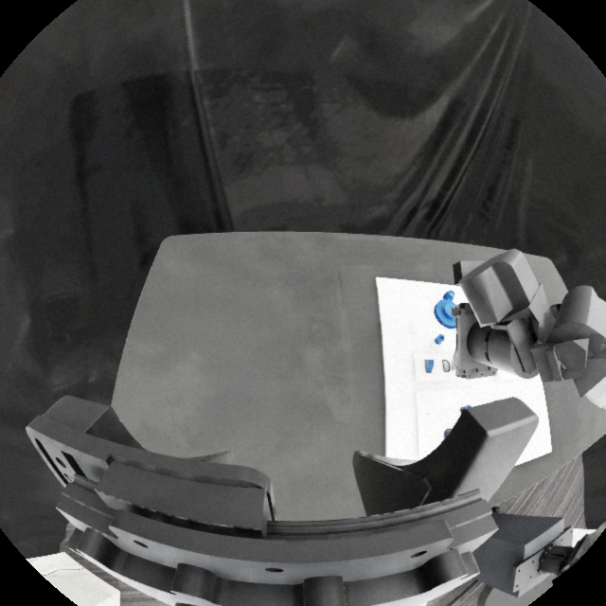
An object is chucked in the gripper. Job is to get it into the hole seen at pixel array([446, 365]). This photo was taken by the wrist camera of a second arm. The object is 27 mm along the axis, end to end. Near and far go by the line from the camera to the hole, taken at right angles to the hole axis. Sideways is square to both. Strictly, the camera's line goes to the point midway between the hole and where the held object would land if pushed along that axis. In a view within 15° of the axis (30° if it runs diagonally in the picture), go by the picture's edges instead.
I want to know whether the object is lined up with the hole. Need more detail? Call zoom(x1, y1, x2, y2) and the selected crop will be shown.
zoom(400, 310, 500, 410)
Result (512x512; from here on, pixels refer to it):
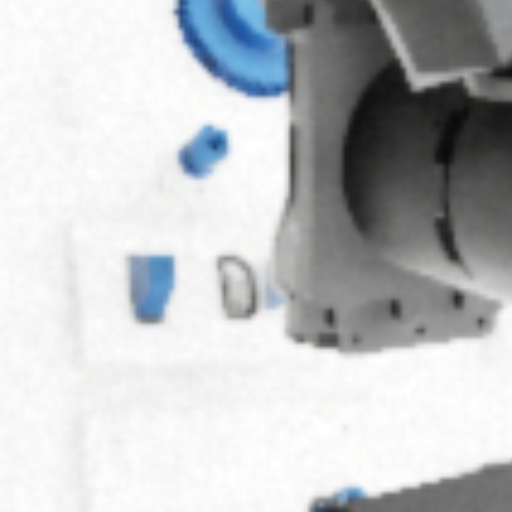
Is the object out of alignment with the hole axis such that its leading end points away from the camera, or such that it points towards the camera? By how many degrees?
Hard to tell from this view: somewhere between 0° and 39° away. I'd look again from closer, or from another side.
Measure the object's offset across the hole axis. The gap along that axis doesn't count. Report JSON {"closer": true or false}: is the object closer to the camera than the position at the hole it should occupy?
{"closer": false}
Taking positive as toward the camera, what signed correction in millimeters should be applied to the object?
+11.3 mm
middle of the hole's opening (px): (238, 287)
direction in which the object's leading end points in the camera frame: [0.18, 0.54, 0.82]
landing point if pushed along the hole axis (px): (270, 290)
